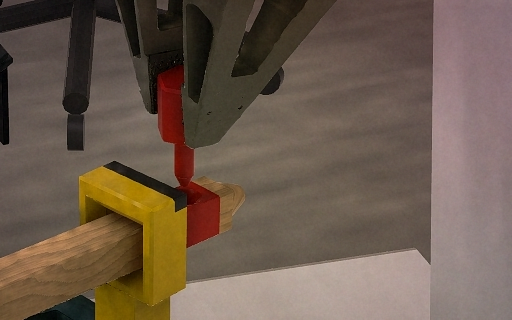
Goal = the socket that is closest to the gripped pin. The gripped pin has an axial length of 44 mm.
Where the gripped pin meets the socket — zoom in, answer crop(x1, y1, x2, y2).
crop(130, 110, 260, 240)
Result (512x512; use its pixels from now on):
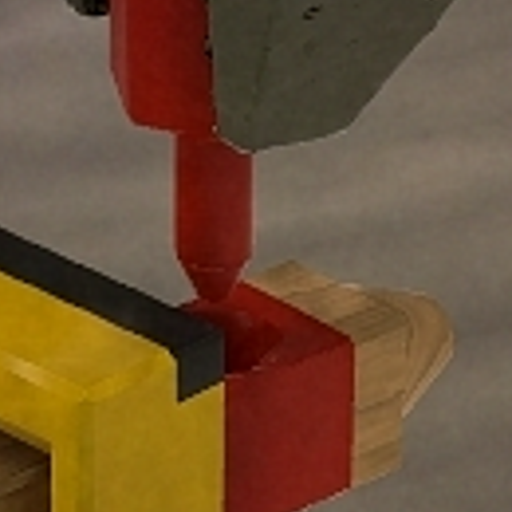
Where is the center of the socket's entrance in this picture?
(212, 341)
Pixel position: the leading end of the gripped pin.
(213, 293)
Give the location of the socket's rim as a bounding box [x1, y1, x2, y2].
[148, 311, 276, 372]
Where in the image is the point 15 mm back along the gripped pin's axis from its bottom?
(214, 155)
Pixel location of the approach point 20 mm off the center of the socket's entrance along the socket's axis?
(216, 141)
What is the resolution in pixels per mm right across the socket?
11.2
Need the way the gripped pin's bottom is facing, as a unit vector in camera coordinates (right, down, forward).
[-0.02, 0.82, 0.57]
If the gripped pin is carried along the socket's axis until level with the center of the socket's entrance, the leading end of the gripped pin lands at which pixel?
(212, 356)
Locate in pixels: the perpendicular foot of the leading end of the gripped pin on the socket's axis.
(213, 279)
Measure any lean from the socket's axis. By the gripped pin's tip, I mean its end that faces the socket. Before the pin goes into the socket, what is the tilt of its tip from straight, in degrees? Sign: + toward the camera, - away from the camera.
-8°
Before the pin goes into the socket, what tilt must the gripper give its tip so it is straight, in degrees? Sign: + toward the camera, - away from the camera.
+8°
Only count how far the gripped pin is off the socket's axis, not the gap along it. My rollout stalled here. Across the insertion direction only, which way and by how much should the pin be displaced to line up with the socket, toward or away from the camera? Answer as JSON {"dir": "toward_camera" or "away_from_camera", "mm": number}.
{"dir": "away_from_camera", "mm": 3}
